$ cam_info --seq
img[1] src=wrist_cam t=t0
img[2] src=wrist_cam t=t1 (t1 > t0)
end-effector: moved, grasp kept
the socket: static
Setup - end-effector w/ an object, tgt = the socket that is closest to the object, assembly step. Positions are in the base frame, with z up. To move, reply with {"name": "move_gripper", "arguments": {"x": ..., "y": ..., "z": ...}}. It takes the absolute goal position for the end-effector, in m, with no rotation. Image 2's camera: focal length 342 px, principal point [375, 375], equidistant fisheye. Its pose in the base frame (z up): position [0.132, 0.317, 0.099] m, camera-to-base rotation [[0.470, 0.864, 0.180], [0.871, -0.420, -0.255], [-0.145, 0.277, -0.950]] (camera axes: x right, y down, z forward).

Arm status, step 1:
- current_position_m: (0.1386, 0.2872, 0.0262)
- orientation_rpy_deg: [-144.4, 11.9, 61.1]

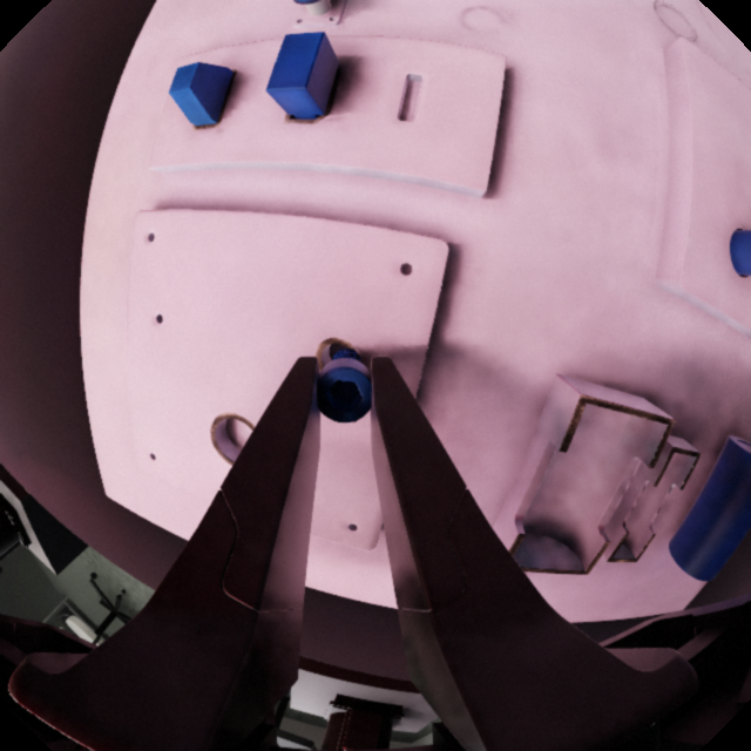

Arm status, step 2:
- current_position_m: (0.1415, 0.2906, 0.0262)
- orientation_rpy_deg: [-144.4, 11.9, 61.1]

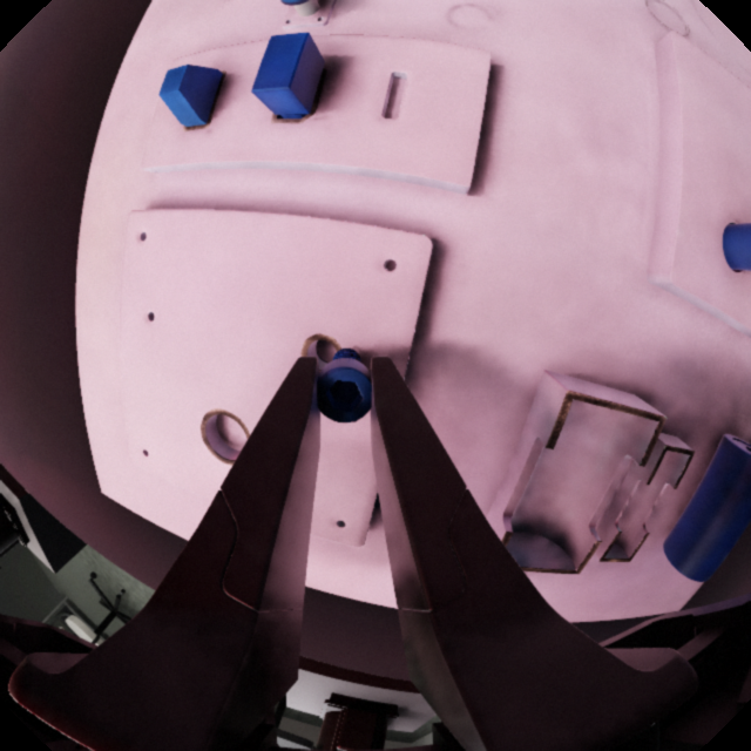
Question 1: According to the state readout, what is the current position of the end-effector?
(0.1415, 0.2906, 0.0262)
